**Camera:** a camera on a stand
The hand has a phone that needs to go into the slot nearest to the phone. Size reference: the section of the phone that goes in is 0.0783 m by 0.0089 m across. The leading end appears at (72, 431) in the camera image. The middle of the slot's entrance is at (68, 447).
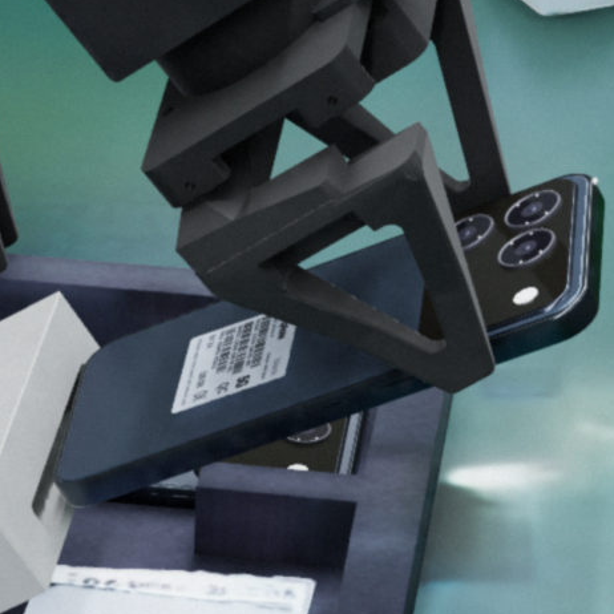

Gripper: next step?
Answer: Swing the phone's tail end 5° up in the image and 4° towards the camera, pivoting on its leading end. Twist it 2° clockwise, as seen from its tail end. Shift the phone 3.5 mm down in the image. Then slide it straight in.
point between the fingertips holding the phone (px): (485, 300)
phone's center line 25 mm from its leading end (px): (150, 402)
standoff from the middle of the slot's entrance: 3.2 mm
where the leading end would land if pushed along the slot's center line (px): (63, 436)
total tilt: 7°
